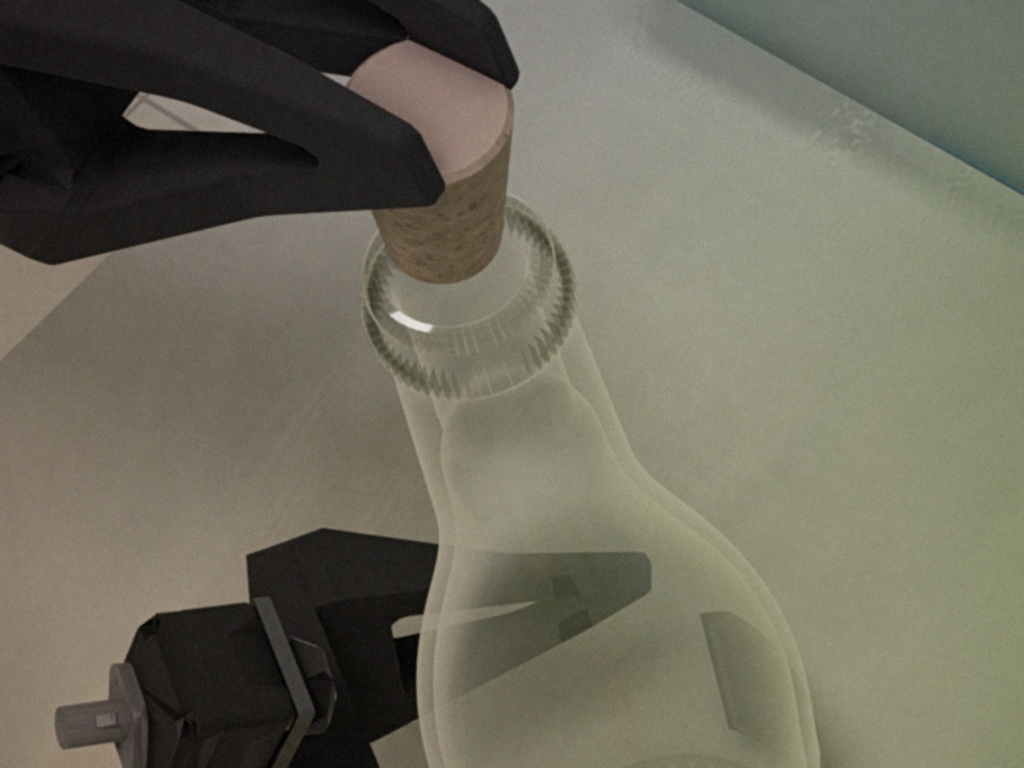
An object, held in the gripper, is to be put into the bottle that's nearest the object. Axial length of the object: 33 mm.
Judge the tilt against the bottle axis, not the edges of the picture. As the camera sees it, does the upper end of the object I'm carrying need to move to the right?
No
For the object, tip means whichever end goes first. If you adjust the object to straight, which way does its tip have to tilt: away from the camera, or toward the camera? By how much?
Toward the camera, 7 degrees
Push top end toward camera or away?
away
